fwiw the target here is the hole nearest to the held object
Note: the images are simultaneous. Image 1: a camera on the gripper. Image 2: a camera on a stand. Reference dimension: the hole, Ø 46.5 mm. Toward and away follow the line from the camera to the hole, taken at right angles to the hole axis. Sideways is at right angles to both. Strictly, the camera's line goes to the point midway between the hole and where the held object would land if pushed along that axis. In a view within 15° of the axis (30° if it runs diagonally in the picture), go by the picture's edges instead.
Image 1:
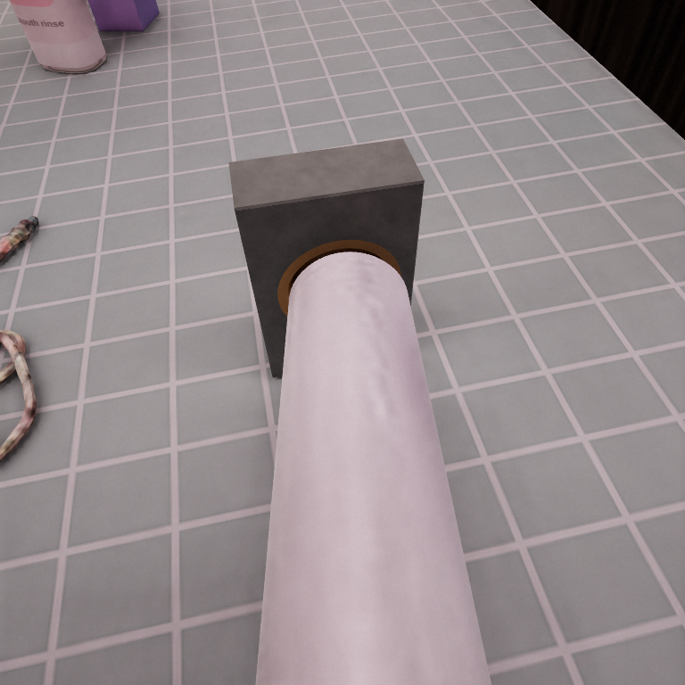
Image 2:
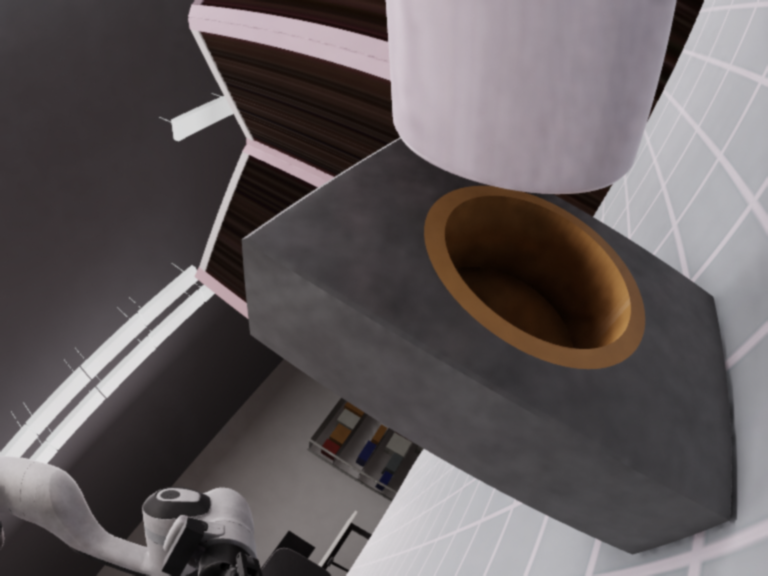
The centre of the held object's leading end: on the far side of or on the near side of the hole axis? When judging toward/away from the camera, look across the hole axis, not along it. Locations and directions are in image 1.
near side

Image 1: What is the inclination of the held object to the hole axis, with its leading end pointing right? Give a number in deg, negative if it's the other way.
7

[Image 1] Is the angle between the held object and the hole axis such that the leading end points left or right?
right

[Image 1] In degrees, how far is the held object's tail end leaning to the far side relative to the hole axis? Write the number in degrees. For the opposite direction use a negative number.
-13
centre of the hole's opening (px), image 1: (340, 289)
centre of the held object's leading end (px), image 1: (348, 301)
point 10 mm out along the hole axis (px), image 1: (344, 305)
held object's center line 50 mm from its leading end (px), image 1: (354, 394)
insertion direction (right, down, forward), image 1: [-0.20, -0.76, 0.62]
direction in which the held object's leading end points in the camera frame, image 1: [-0.03, -0.64, 0.77]
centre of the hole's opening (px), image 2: (545, 260)
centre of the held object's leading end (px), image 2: (515, 127)
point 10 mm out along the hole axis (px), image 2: (566, 225)
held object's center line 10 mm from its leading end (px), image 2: (521, 78)
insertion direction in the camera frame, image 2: [-0.20, 0.67, 0.72]
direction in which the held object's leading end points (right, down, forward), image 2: [0.06, 0.65, 0.76]
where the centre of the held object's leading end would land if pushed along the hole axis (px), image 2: (474, 224)
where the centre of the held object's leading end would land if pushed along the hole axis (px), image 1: (336, 260)

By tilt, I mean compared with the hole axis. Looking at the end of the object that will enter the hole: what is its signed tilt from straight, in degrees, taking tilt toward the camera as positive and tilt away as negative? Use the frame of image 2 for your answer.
-10°

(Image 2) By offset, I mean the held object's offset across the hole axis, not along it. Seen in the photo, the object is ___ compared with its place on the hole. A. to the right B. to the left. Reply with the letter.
B

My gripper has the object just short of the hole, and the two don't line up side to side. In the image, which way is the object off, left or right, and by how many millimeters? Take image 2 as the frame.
Left, 17 mm
